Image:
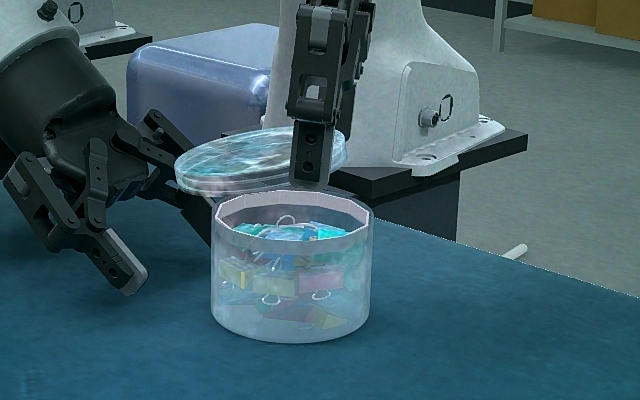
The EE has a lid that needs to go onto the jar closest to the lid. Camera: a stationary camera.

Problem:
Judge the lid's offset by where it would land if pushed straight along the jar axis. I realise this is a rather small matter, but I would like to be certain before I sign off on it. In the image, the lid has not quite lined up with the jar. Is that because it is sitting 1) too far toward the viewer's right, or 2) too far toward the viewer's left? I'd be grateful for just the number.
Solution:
2

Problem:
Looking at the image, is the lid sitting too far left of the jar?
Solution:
Yes

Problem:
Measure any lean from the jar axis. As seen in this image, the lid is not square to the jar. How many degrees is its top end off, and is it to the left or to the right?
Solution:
11 degrees, to the left

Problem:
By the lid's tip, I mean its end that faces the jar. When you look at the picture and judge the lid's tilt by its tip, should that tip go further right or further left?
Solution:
The tip should go further left.

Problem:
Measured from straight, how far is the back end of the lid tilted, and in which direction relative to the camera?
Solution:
2°, away from the camera

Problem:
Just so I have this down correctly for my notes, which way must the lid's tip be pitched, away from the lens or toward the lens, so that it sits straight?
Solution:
Away

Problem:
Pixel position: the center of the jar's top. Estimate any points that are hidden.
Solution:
x=292, y=214

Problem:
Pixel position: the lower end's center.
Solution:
x=262, y=169

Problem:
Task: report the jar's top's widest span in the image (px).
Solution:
153 px

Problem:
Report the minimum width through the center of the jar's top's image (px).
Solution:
50 px

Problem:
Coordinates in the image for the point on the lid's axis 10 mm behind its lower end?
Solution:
x=259, y=153

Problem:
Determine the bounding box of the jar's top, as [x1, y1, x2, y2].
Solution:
[216, 190, 369, 241]

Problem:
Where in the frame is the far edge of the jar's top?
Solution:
x=292, y=190

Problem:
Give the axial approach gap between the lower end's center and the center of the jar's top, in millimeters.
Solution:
29 mm

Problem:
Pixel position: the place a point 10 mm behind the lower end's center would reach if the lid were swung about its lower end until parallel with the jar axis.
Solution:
x=263, y=153

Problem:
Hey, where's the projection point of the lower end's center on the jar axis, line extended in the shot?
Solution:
x=294, y=168

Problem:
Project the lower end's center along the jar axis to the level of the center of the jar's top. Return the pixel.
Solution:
x=261, y=215
